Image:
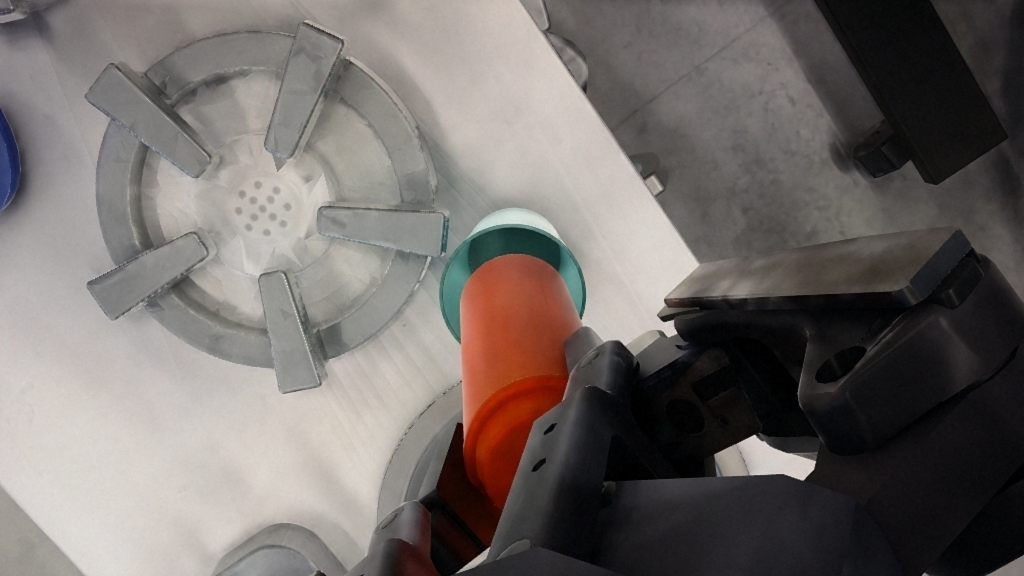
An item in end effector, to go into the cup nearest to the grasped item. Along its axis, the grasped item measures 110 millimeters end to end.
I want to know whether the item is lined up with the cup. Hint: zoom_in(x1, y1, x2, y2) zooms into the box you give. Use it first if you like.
zoom_in(350, 130, 690, 470)
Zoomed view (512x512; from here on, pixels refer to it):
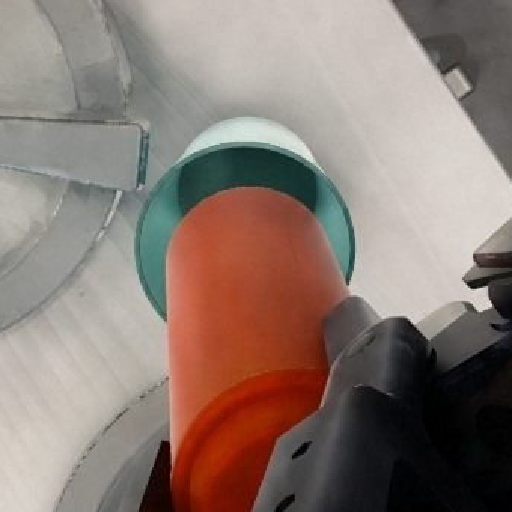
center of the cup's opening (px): (244, 251)
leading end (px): (248, 263)
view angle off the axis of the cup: 14 deg
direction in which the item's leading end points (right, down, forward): [-0.08, -0.35, 0.93]
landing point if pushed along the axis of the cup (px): (248, 249)

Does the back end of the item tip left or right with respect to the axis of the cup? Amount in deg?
right, 5 deg

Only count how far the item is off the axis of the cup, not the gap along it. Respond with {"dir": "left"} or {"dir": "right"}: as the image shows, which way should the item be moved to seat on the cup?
{"dir": "left"}

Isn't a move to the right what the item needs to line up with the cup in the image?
No

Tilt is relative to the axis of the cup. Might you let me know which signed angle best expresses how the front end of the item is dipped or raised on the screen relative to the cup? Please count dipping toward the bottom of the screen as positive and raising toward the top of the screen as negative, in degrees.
-7°

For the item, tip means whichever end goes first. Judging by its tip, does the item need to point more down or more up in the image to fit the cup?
down

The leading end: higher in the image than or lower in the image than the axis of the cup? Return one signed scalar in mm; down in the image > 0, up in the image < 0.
-0.2
